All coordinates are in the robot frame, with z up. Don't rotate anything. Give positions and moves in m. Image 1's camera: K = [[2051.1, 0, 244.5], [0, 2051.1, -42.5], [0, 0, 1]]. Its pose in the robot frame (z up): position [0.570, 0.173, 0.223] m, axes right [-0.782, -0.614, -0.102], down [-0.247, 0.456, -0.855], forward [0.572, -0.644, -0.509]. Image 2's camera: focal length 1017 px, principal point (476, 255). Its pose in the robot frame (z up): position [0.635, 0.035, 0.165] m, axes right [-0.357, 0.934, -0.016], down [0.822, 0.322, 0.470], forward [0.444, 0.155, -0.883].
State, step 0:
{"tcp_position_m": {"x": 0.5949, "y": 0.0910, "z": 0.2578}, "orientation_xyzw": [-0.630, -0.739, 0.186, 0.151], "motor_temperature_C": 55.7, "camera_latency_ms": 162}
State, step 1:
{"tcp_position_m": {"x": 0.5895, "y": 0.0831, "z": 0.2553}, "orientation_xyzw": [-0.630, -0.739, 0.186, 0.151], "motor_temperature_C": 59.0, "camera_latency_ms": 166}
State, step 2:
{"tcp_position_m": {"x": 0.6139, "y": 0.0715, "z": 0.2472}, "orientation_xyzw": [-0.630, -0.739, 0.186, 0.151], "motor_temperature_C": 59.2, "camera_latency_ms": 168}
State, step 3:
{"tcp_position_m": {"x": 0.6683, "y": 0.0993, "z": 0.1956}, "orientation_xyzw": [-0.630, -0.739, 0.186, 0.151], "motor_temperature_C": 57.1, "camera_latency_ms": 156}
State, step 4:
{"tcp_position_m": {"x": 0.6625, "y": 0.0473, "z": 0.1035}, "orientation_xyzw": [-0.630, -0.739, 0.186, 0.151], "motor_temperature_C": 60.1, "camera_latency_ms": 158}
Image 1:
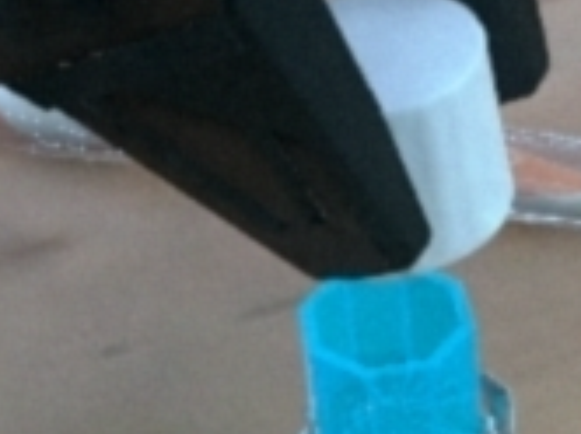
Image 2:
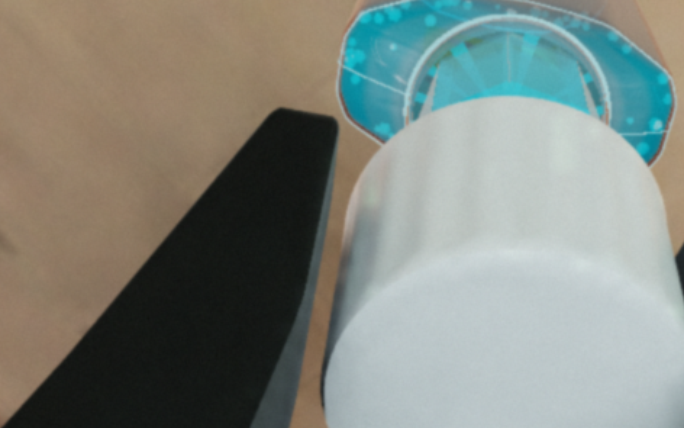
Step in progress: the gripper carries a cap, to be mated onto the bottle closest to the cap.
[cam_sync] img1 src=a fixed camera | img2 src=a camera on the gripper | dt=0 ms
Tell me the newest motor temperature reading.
60.1 C

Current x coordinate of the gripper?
0.6625

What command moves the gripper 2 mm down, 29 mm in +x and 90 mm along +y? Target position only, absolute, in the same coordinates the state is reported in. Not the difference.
{"x": 0.6915, "y": 0.1373, "z": 0.1015}

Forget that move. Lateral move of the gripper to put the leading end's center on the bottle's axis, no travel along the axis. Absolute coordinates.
{"x": 0.6638, "y": 0.0484, "z": 0.1035}
